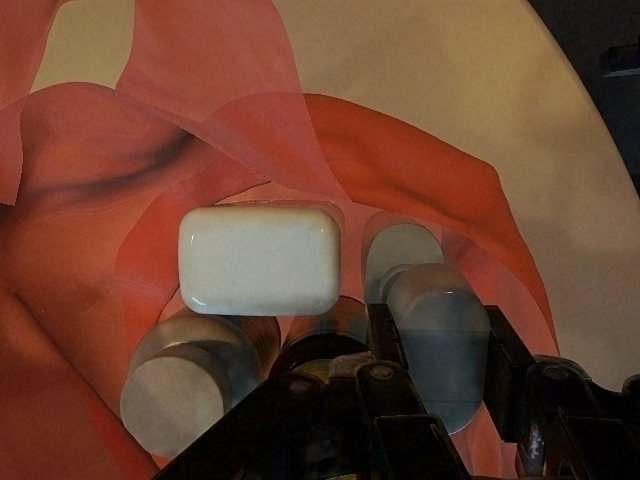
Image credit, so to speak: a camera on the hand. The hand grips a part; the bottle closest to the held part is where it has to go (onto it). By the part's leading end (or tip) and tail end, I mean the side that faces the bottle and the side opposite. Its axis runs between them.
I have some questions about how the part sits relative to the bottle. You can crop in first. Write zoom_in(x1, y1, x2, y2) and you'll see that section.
zoom_in(320, 210, 540, 430)
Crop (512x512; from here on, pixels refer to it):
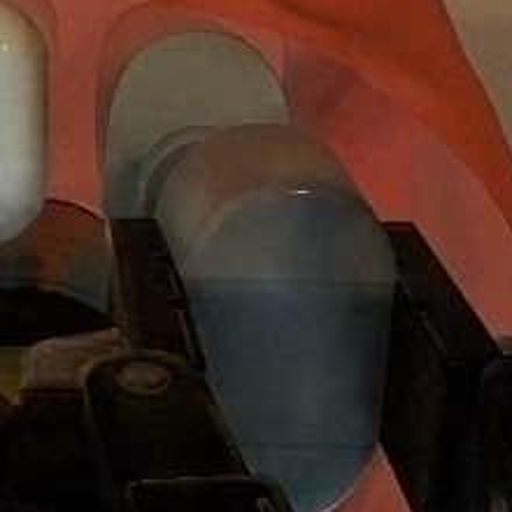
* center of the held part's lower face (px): (250, 285)
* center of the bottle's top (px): (209, 205)
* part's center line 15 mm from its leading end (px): (272, 341)
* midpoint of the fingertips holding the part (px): (253, 289)
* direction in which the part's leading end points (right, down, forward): [0.01, -0.29, 0.96]
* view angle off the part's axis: 28.4°
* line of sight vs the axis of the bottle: 12.9°

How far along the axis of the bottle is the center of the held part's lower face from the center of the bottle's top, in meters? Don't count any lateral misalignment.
Hard to tell from nearly end-on: about 0.0000 to 0.0100 m. A look from the side would settle it.
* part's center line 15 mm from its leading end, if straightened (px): (265, 318)
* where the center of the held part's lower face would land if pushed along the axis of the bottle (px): (244, 273)

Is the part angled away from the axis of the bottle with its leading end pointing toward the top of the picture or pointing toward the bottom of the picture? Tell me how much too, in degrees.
11.2° up

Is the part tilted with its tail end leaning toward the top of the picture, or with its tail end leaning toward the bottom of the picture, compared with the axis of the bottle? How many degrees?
11.2° down

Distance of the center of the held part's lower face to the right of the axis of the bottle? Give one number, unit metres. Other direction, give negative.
0.0049

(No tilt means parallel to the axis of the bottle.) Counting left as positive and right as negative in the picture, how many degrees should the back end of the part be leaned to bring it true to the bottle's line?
3.4°

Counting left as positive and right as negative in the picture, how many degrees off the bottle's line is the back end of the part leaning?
-3.4°

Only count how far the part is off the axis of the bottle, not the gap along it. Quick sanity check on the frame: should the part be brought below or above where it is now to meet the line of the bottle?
Above

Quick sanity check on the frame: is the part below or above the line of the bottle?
Below
